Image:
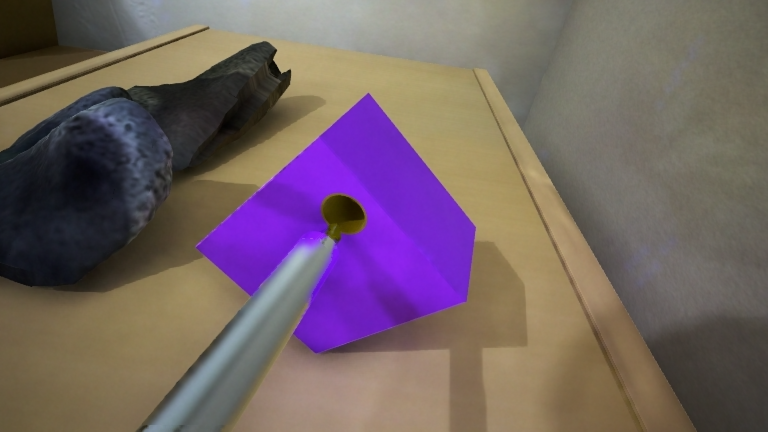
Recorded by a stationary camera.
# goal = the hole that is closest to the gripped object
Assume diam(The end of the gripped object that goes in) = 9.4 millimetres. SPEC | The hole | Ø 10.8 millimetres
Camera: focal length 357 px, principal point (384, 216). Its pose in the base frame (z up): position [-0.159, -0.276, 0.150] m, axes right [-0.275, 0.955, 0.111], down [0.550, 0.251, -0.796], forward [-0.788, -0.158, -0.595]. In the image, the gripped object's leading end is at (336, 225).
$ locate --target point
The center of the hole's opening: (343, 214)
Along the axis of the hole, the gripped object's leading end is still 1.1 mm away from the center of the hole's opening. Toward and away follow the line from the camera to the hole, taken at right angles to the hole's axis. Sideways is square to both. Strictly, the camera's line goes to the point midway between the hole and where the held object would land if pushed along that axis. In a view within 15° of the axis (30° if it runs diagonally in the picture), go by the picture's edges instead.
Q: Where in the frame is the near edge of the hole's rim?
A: (353, 199)
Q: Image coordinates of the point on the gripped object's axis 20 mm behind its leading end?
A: (301, 272)
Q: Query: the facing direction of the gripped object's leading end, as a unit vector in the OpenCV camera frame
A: [0.23, -0.44, 0.87]
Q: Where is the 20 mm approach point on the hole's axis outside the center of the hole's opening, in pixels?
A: (306, 269)
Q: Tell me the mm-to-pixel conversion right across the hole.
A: 4.1
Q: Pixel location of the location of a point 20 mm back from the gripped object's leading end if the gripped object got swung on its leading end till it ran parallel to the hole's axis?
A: (299, 281)
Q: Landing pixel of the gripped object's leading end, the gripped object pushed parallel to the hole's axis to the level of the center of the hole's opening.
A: (338, 222)
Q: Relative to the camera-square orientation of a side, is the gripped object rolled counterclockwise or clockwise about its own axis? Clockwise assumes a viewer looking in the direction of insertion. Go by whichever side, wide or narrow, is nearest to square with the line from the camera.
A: Clockwise
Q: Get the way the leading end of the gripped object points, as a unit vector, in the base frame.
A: [-0.99, -0.03, -0.14]
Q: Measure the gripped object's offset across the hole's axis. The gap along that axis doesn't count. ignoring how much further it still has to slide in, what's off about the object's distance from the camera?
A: it's too far
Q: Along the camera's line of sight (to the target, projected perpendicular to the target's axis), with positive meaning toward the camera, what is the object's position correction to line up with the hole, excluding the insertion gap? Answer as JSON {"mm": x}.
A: {"mm": 3}
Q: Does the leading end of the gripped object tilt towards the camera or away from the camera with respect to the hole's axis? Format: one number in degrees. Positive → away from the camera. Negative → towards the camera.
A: 7.7
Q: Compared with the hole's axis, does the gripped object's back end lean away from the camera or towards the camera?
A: Towards
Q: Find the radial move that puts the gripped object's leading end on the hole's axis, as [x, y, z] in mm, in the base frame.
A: [0.0, 1.2, 2.9]
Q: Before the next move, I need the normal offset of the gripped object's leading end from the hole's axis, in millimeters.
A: 3
